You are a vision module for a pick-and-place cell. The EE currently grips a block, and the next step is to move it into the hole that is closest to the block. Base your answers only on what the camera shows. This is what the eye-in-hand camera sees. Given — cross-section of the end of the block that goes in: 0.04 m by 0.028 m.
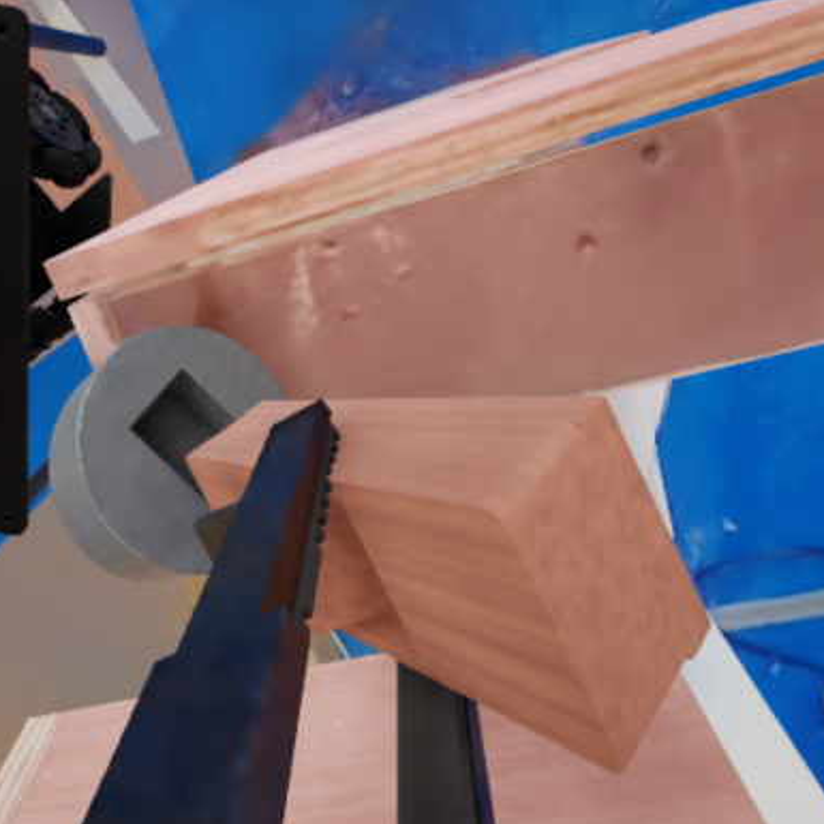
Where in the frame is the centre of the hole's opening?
(200, 438)
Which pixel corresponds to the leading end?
(256, 488)
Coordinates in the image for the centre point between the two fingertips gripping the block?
(368, 513)
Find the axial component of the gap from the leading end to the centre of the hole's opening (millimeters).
35.8
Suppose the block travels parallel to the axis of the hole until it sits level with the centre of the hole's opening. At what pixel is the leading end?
(198, 511)
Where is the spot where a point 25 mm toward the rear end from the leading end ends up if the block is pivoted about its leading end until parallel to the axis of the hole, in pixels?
(308, 467)
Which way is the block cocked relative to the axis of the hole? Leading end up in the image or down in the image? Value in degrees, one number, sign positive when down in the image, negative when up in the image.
-14
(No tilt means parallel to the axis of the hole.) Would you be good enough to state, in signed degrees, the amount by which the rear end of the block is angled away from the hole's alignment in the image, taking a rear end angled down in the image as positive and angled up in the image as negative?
+14°
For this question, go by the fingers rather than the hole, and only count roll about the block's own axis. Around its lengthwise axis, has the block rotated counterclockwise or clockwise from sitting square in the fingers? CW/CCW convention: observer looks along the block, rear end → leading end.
clockwise
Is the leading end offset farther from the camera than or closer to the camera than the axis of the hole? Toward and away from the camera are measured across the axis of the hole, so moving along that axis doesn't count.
closer
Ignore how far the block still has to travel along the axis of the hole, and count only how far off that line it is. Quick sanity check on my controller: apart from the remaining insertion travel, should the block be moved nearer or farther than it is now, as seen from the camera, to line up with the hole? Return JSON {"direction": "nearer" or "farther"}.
{"direction": "farther"}
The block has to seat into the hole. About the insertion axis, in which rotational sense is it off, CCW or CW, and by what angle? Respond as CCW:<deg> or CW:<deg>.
CW:15
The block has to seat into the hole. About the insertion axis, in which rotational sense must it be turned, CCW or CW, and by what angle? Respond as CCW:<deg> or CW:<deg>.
CCW:15
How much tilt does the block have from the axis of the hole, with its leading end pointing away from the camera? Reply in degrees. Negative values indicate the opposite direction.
11
